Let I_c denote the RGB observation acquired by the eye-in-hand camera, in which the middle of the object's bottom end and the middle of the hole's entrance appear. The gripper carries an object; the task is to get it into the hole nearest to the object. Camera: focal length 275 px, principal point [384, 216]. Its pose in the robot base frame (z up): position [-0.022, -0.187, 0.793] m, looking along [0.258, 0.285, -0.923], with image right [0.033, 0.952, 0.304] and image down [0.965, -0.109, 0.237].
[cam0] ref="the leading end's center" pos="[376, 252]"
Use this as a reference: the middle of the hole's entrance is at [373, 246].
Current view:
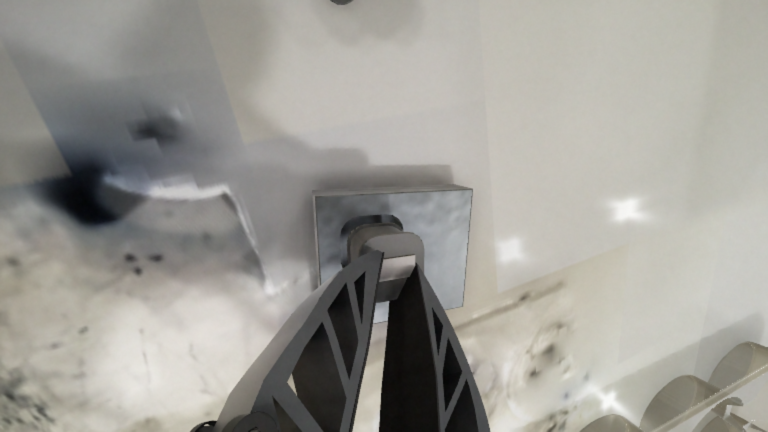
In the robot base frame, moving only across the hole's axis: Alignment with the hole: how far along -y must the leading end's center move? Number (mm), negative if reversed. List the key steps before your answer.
Move right ≈ 1.1 mm, along [0.03, 1.00, 0.00]
Move down in the image ≈ 1.1 mm, along [1.00, -0.03, 0.00]
y: 1.1 × 1.0 + 1.1 × -0.03 = 1.1 mm
So: -1.1
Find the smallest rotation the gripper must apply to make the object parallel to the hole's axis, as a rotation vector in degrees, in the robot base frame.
[2, 4, 0]
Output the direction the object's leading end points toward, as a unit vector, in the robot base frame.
[0.06, -0.04, -1.00]
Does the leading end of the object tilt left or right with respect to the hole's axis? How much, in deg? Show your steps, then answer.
Leading end at [376, 252]
20 mm back along its center line: [393, 267]
If it were straight, that would be at [391, 271]
The difference has a component of 1.8 px right
At about 2.49 px/mm, that's 1.8 / 2.49 = 0.7 mm
Its rear end leans asin(0.7 / 20) = 2° that way, so its leading end points left
So: 2° left
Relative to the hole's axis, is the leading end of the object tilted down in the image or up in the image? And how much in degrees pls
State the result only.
4° down
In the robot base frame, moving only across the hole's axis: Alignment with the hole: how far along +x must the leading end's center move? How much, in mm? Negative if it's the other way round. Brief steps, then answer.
Move right ≈ 1.1 mm, along [0.03, 1.00, 0.00]
Move down in the image ≈ 1.1 mm, along [1.00, -0.03, 0.00]
x: 1.1 × 0.03 + 1.1 × 1.0 = 1.1 mm
So: 1.1
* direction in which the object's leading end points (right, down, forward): [-0.34, -0.17, 0.93]
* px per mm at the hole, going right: 2.0
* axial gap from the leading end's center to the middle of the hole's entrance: 10.4 mm
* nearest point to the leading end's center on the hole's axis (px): [379, 254]
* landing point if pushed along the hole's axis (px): [370, 244]
